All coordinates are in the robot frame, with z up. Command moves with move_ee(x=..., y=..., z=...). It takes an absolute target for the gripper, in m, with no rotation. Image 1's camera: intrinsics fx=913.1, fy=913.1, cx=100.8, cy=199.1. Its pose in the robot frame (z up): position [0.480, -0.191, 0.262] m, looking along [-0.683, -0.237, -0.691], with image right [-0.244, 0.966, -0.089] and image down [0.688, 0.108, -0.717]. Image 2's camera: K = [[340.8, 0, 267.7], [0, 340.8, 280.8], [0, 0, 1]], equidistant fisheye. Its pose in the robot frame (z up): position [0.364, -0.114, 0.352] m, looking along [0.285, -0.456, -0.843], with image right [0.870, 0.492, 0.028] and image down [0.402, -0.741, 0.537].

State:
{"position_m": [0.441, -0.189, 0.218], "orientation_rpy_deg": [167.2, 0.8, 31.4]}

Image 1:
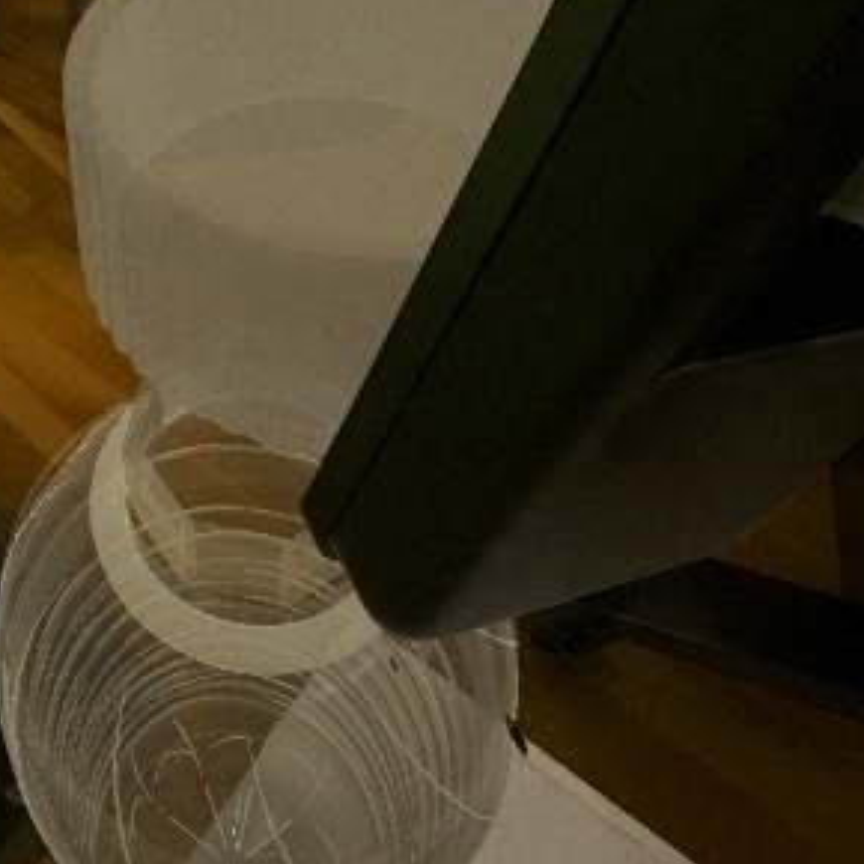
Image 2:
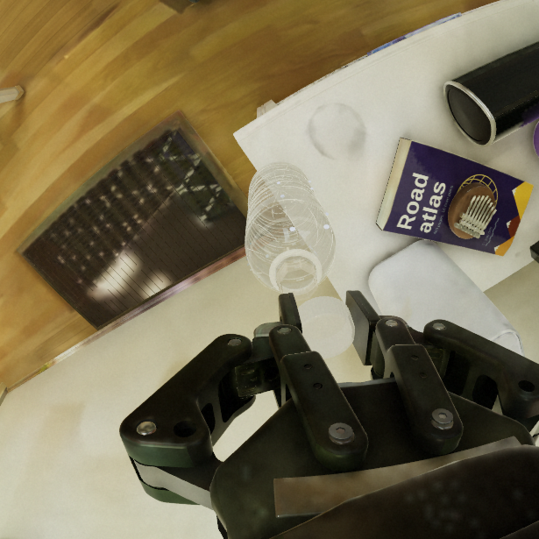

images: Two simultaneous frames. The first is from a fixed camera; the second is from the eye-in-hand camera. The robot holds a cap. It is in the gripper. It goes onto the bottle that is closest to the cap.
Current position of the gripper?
[0.441, -0.189, 0.218]
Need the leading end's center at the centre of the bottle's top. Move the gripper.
move_ee(x=0.434, y=-0.193, z=0.186)
